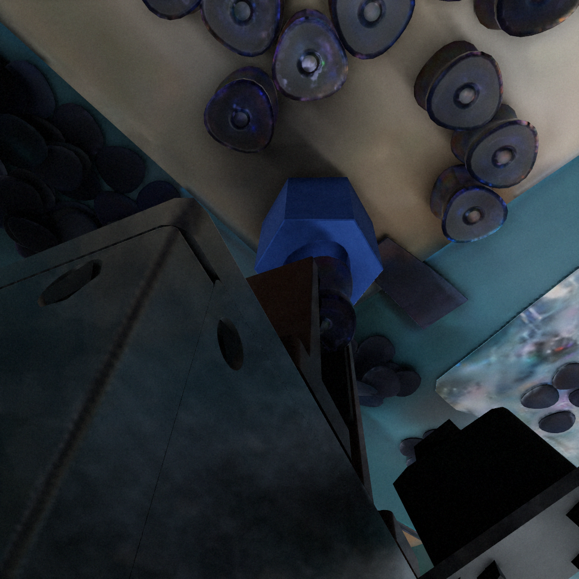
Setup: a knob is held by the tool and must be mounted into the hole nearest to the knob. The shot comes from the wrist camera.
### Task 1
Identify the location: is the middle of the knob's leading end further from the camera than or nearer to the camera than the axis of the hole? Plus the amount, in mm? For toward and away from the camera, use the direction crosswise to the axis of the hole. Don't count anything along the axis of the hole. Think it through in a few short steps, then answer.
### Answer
Leading end at (319, 285), hole at (318, 270)
Gap along the axis ≈ 11.8 mm
Pushed straight in, it lands at (318, 265)
Its miss has a component of 4.6 px nearer to the camera
Scale that way ≈ 2.33 px/mm
Offset = 4.6 / 2.33 = 2.0 mm
Answer: 2.0 mm nearer
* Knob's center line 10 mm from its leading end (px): (319, 303)
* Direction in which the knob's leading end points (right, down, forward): [0.04, -0.60, 0.80]
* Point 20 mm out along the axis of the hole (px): (319, 304)
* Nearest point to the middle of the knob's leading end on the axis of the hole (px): (318, 289)
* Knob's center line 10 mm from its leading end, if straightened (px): (319, 303)
